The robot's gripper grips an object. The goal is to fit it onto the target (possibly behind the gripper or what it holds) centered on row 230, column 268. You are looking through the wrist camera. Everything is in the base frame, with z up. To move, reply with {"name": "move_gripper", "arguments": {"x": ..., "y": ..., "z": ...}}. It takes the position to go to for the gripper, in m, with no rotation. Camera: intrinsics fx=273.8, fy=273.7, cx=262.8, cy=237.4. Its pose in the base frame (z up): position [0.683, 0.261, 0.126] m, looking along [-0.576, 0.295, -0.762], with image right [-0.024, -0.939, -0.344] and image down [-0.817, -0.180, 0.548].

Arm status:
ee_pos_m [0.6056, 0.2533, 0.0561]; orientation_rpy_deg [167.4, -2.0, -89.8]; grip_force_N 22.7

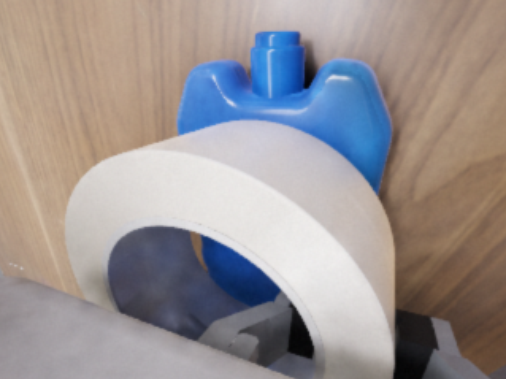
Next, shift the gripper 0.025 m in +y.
{"name": "move_gripper", "arguments": {"x": 0.6056, "y": 0.2783, "z": 0.0561}}
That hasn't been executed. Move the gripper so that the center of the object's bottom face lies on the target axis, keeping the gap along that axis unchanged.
{"name": "move_gripper", "arguments": {"x": 0.6147, "y": 0.2505, "z": 0.0561}}
